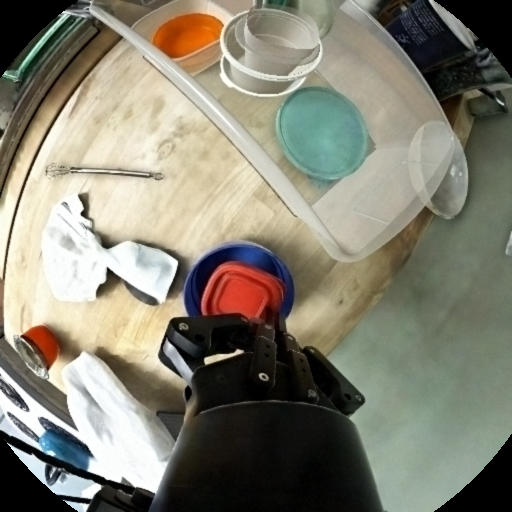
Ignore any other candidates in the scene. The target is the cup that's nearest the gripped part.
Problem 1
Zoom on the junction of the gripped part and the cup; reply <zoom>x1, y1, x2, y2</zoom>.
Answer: <zoom>130, 170, 350, 390</zoom>
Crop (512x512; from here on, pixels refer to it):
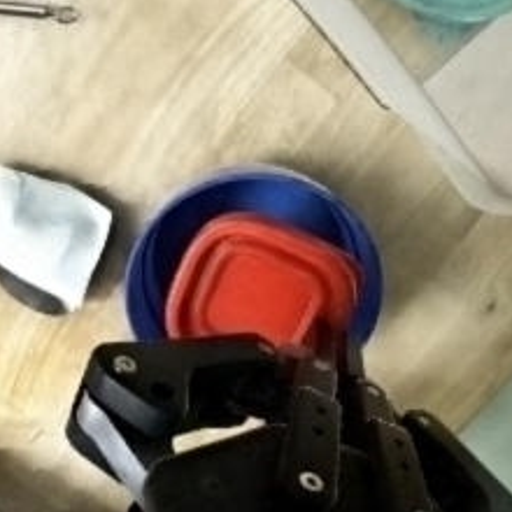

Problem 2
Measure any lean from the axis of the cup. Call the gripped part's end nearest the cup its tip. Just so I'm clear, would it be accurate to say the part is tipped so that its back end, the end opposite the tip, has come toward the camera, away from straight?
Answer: Yes

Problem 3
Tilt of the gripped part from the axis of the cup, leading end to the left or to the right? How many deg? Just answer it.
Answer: Right, 11°

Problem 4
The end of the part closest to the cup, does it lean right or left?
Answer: It leans right.

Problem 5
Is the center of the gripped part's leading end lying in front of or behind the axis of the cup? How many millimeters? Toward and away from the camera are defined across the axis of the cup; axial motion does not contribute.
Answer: In front, 3.7 mm
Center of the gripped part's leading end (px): (264, 302)
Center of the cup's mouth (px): (255, 303)
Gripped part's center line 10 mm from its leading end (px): (261, 312)
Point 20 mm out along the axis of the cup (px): (259, 327)
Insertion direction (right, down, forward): [-0.14, -0.25, 0.96]
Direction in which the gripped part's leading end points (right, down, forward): [0.06, -0.18, 0.98]
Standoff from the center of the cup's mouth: 7.6 mm
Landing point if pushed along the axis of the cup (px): (263, 293)
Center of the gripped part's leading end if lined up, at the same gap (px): (256, 311)
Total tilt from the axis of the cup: 12°
